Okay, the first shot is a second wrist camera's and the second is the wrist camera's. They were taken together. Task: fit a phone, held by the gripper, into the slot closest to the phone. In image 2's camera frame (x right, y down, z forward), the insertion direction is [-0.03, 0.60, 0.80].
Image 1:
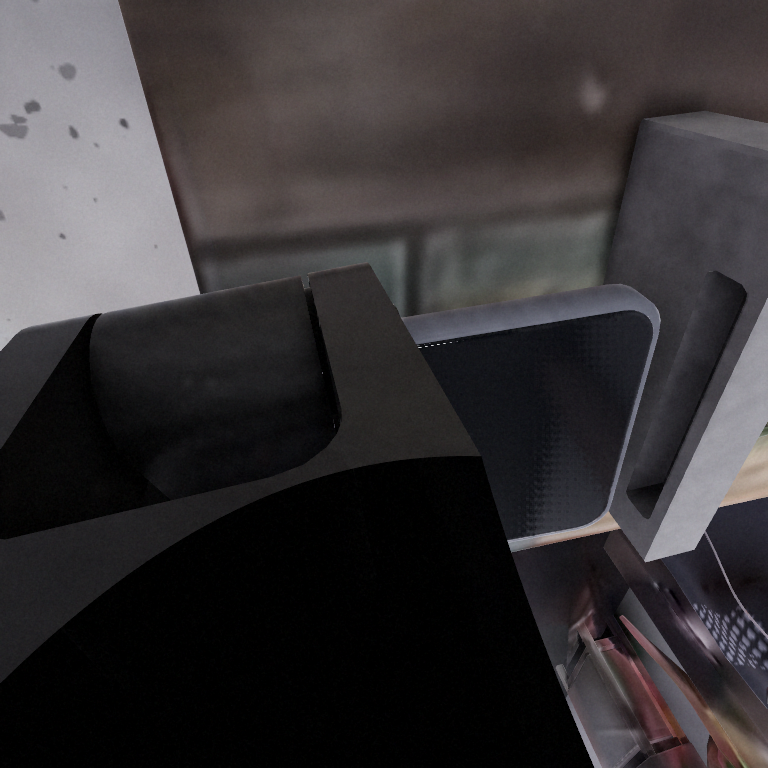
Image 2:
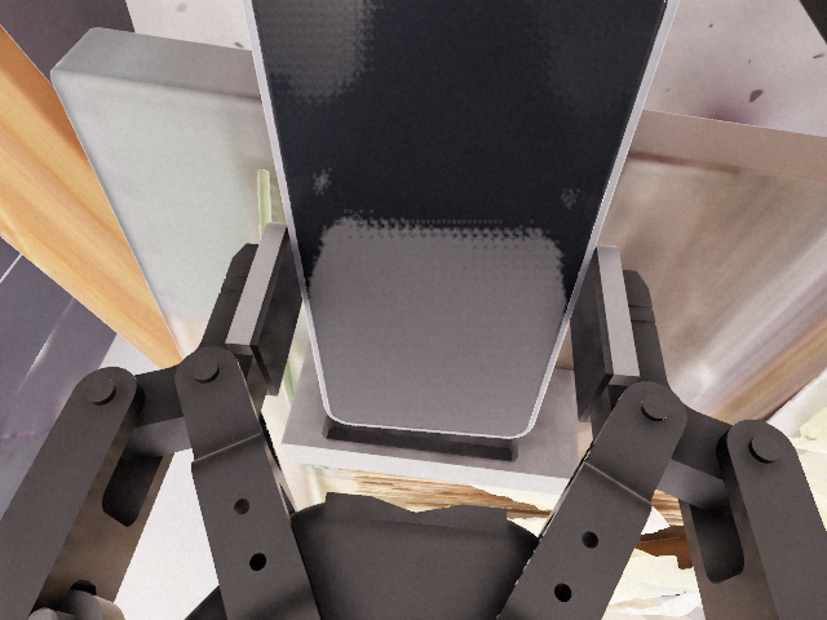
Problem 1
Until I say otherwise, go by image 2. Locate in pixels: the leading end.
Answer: (427, 422)
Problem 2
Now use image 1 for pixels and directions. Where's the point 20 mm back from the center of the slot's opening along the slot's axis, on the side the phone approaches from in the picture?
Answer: (597, 431)
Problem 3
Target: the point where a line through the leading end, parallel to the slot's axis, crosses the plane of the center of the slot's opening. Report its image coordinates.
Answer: (677, 409)
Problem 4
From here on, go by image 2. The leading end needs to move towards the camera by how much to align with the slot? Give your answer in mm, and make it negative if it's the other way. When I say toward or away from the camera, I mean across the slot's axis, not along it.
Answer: -0.3
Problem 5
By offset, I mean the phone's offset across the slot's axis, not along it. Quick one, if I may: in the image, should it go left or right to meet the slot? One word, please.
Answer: left
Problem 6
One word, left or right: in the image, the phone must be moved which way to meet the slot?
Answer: left
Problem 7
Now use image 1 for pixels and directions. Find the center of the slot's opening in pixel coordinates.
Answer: (673, 414)
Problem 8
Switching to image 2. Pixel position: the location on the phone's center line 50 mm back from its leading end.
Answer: (433, 331)
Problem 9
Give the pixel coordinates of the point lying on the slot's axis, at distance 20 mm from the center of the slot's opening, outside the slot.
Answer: (422, 412)
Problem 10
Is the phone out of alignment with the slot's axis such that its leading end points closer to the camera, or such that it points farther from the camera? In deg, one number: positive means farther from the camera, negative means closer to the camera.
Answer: -5
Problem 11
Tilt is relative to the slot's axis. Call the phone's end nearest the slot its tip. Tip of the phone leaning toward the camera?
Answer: Yes
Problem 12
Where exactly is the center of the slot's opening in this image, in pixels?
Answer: (420, 436)
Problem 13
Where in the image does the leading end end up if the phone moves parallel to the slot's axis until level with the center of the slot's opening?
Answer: (425, 438)
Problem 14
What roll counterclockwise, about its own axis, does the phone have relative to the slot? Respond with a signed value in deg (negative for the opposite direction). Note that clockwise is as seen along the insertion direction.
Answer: +1
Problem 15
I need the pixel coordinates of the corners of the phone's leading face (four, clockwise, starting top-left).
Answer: (342, 404), (515, 419), (516, 441), (337, 425)
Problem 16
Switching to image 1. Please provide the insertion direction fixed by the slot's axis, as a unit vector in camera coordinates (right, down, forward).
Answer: [0.97, -0.19, 0.13]
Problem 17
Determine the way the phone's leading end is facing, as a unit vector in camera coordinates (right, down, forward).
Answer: [0.99, -0.16, 0.05]
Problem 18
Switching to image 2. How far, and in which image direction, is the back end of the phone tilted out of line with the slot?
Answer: 2° to the left
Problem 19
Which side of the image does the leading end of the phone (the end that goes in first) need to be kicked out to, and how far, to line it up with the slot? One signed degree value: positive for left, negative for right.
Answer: 2°
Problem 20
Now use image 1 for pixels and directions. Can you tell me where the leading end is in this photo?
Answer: (625, 420)
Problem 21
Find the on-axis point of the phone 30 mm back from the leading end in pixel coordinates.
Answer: (501, 442)
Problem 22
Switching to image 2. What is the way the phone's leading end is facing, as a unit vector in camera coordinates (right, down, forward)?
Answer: [-0.02, 0.66, 0.75]
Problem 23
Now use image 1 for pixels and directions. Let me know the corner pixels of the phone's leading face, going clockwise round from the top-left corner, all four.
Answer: (645, 294), (670, 313), (611, 516), (595, 492)
